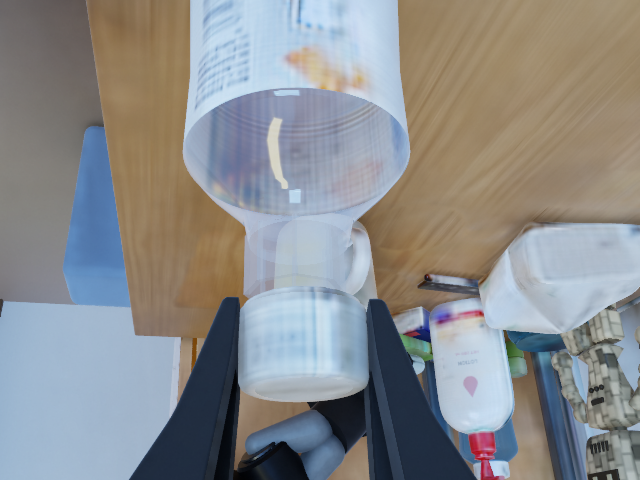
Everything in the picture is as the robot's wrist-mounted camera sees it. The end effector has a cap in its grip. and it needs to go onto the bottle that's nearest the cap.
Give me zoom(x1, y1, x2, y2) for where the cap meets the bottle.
zoom(190, 210, 410, 430)
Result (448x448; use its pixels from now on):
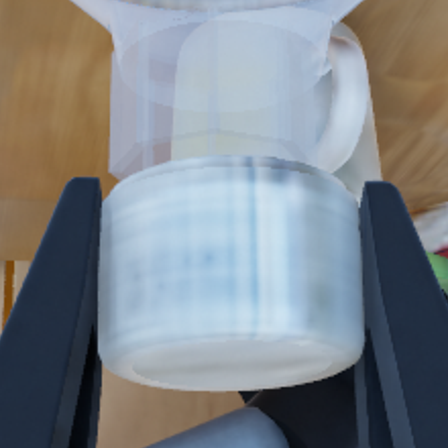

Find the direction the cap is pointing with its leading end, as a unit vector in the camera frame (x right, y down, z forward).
[-0.03, -0.90, 0.44]

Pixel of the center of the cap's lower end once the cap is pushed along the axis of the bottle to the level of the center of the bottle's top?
[227, 164]

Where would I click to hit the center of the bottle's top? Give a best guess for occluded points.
[213, 170]

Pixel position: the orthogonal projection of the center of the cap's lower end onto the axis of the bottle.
[214, 201]

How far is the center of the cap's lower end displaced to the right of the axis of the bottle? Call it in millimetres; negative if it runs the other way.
1.7

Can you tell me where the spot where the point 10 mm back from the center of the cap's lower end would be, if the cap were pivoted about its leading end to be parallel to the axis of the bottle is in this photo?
[230, 281]

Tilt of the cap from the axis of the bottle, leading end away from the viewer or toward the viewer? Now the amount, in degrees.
0.8° toward

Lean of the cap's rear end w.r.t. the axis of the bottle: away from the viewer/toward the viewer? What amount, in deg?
0.8° away

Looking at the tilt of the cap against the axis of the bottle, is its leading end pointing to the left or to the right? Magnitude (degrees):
0.2° left

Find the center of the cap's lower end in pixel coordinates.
[228, 195]

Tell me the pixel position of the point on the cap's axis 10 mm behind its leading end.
[230, 281]

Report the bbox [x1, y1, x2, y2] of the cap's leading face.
[108, 150, 346, 234]

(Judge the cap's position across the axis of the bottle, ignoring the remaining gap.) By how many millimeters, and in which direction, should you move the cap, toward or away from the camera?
1.8 mm away from the camera

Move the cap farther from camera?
Yes
